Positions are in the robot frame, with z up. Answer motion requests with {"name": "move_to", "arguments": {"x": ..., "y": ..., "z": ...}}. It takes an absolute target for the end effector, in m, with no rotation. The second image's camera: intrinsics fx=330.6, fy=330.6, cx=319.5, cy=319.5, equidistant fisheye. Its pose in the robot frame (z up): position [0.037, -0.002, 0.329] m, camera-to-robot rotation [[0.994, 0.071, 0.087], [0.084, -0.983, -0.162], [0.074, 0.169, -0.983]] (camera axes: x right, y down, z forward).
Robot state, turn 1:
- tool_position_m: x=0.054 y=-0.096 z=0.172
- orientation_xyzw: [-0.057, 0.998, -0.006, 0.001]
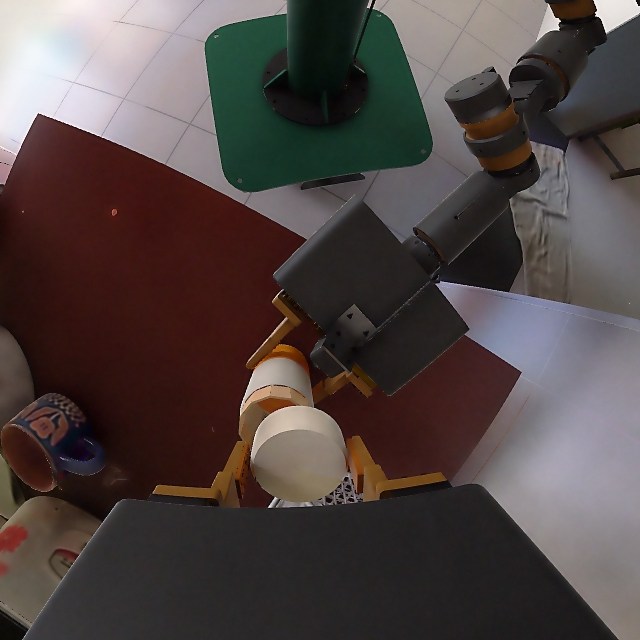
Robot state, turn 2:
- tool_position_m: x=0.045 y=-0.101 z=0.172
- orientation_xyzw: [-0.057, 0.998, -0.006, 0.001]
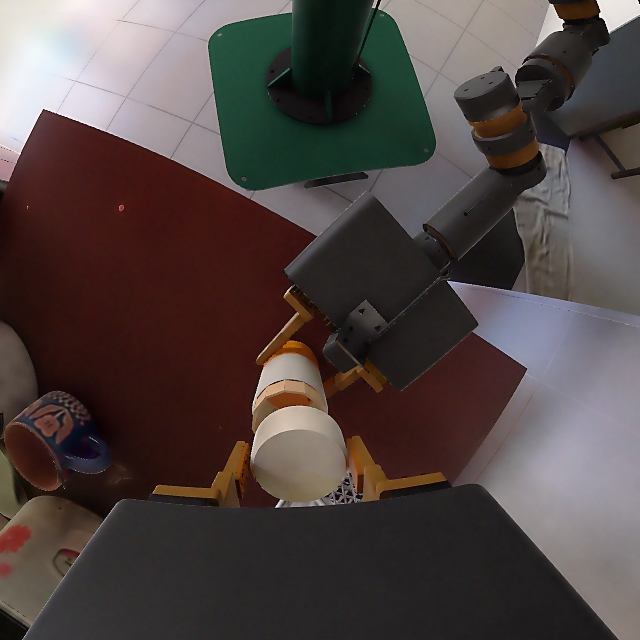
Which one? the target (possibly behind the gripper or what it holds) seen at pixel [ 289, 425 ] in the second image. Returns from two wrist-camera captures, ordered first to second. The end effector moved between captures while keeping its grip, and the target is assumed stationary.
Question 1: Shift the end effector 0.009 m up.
{"name": "move_to", "arguments": {"x": 0.045, "y": -0.101, "z": 0.181}}
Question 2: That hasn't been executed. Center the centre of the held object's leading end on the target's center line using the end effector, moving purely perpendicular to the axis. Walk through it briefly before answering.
Now at x=0.045 y=-0.101 z=0.172
Move by x=-0.006 y=0.003 z=0.000
x: 0.045 - 0.006 = 0.039
y: -0.101 + 0.003 = -0.098
z: 0.172 + 0.000 = 0.172
=> {"name": "move_to", "arguments": {"x": 0.039, "y": -0.098, "z": 0.172}}
